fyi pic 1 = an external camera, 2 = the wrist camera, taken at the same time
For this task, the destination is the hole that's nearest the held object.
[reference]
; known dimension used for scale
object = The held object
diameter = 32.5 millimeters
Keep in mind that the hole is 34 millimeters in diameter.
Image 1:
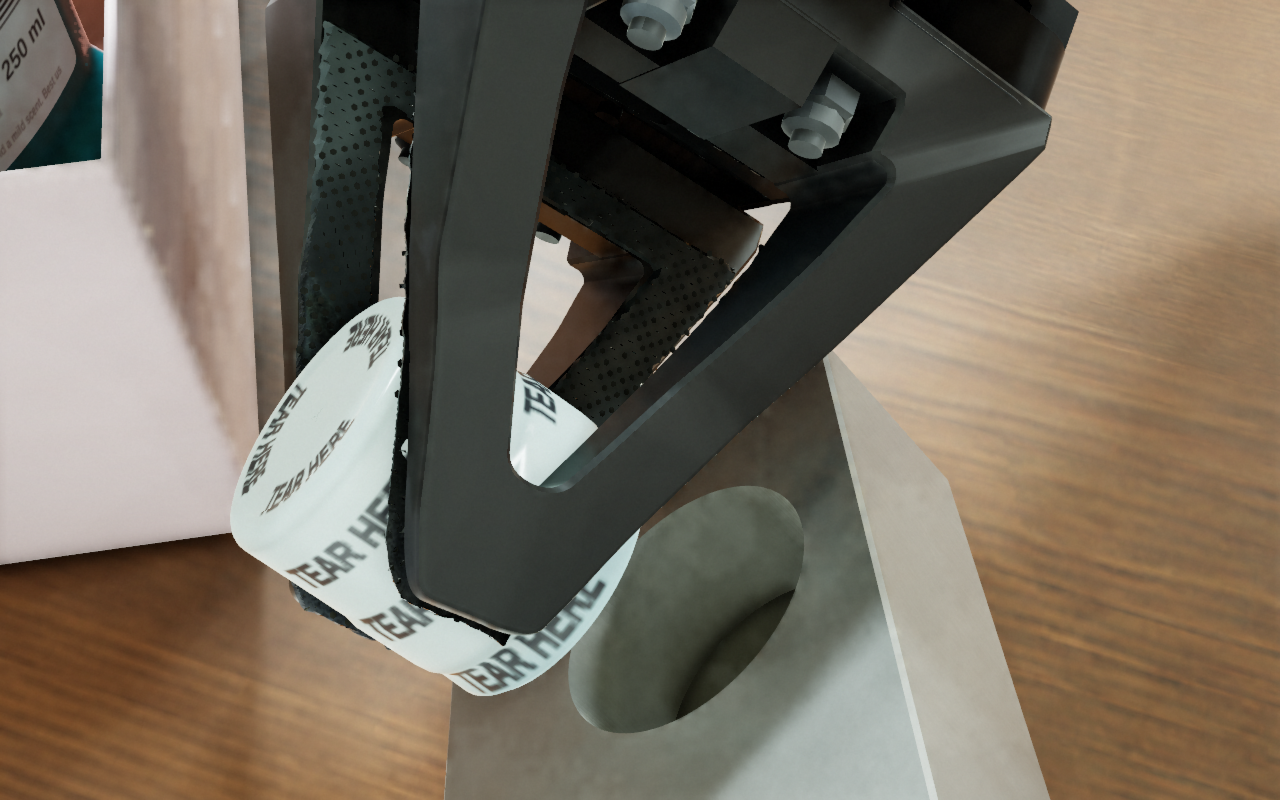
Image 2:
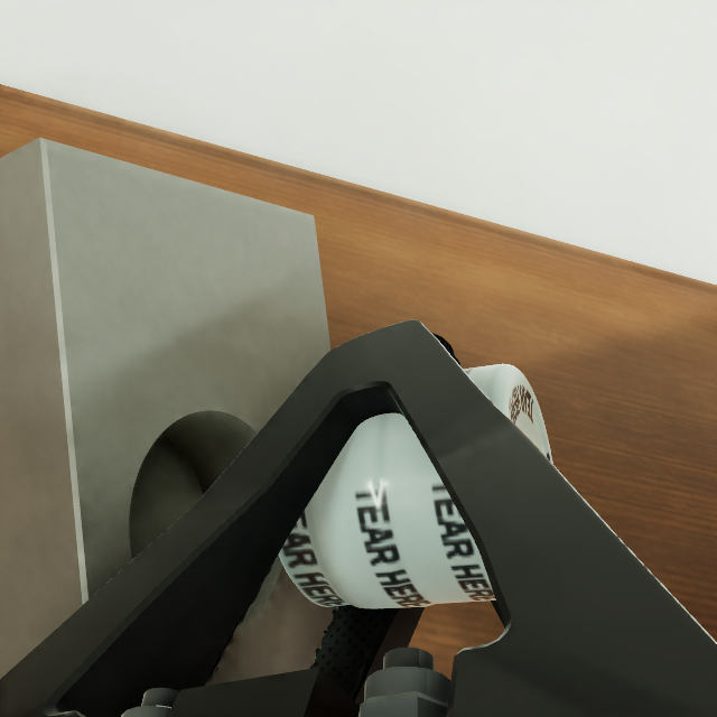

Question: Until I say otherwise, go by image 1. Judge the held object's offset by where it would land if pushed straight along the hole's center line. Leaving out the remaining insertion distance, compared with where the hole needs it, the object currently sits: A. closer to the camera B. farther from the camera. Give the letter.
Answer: B

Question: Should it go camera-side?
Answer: Yes.

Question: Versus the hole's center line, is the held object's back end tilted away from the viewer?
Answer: yes

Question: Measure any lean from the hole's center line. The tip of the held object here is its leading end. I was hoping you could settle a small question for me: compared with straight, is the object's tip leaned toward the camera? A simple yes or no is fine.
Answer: Yes

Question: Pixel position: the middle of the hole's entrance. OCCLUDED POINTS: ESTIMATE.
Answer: (682, 604)

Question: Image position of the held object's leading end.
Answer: (551, 572)

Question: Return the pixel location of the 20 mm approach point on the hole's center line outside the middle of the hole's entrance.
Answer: (569, 499)

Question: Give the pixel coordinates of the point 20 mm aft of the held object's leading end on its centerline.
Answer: (410, 478)

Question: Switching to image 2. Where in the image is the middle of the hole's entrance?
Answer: (218, 520)

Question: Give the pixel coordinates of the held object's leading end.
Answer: (320, 496)

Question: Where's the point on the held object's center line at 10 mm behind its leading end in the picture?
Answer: (379, 491)

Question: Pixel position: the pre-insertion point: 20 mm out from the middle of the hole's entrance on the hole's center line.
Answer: (323, 514)

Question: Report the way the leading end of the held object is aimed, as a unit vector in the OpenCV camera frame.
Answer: [-0.90, 0.16, 0.41]

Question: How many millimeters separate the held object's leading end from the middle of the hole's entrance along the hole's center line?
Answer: 14.4 mm

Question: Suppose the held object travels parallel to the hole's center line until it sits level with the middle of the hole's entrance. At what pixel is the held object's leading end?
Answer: (248, 502)

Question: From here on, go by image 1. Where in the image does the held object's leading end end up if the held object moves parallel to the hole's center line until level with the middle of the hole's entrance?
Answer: (633, 645)
